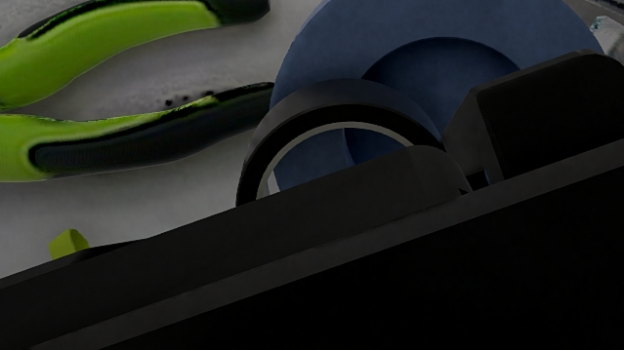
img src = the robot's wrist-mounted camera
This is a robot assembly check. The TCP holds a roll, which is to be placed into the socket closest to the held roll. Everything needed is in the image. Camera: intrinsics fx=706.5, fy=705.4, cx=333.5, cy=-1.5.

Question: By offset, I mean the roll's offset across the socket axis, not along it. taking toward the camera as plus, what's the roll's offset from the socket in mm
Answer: -5.6 mm

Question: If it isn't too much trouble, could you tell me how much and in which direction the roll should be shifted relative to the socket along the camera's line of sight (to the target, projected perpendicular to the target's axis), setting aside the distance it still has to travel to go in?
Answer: 5.6 mm toward the camera

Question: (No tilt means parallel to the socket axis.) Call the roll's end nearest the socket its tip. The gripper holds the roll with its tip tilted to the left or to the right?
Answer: The tip is tilted to the left.

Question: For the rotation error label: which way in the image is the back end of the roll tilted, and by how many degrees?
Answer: Right, 4°

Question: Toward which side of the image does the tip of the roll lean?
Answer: Left

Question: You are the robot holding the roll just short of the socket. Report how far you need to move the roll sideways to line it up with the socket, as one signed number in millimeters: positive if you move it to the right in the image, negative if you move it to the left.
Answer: +25.5 mm

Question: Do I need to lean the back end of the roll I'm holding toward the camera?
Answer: Yes.

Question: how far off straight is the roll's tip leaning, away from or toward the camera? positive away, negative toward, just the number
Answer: -2°
